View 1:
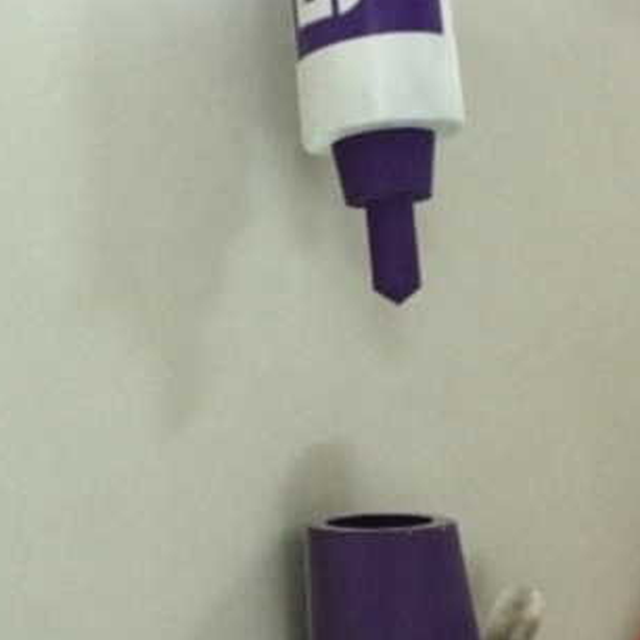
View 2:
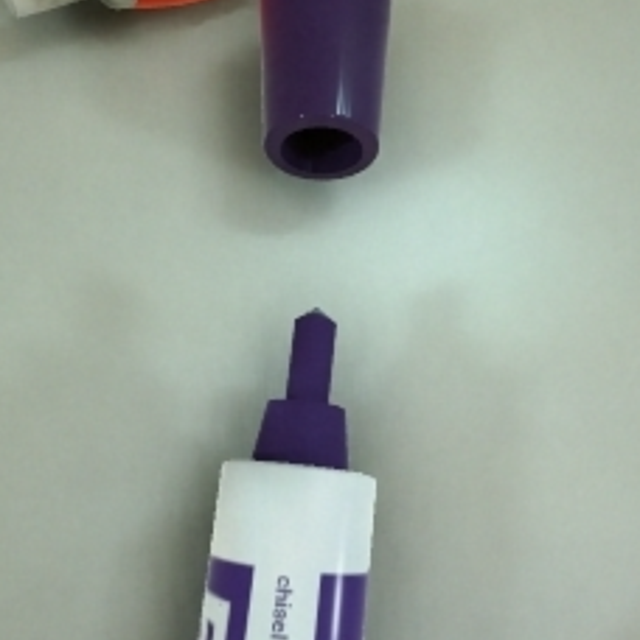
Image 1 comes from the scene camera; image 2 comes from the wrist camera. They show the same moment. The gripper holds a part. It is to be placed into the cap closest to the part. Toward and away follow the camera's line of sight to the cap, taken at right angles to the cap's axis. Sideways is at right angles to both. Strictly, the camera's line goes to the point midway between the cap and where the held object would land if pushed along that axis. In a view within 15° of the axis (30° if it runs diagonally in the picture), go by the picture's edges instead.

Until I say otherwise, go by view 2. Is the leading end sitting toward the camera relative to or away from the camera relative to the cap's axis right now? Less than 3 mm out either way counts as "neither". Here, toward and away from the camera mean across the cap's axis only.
Toward
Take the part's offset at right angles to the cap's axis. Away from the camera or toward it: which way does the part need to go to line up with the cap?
away
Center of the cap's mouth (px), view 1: (378, 521)
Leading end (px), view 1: (399, 306)
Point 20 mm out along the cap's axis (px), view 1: (357, 342)
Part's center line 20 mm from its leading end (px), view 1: (381, 131)
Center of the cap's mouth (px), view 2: (321, 152)
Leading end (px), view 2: (317, 306)
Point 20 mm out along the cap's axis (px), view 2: (317, 291)
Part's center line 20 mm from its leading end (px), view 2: (298, 478)
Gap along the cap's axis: 23.6 mm
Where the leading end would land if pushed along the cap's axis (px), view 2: (322, 130)
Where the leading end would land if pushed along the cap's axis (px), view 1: (425, 521)
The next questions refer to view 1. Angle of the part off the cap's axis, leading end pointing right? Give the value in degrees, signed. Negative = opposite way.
-1.3
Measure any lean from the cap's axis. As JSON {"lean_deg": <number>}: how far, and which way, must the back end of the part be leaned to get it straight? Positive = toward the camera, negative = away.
{"lean_deg": 4.2}
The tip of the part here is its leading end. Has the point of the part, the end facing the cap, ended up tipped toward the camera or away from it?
Toward the camera
